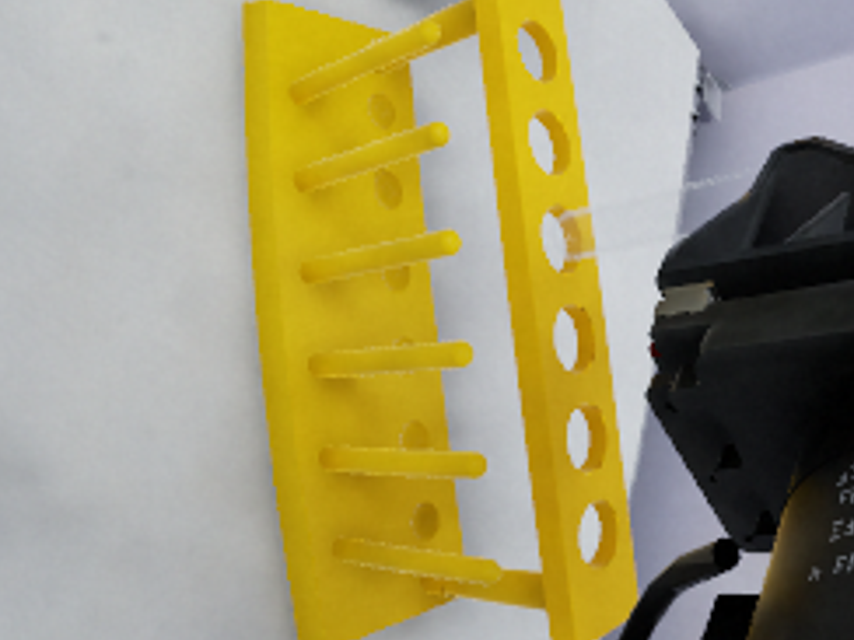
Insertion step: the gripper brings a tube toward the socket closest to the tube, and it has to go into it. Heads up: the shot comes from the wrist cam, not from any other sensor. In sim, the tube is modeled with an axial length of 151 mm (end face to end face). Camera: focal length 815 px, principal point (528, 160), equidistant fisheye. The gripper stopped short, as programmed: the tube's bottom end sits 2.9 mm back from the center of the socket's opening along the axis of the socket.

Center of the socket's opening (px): (563, 239)
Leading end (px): (554, 239)
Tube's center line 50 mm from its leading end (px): (699, 209)
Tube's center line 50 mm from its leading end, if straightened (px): (700, 208)
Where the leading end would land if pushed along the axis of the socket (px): (547, 240)
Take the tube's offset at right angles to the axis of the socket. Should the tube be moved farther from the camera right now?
Yes
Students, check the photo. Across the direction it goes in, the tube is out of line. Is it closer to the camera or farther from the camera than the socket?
Closer
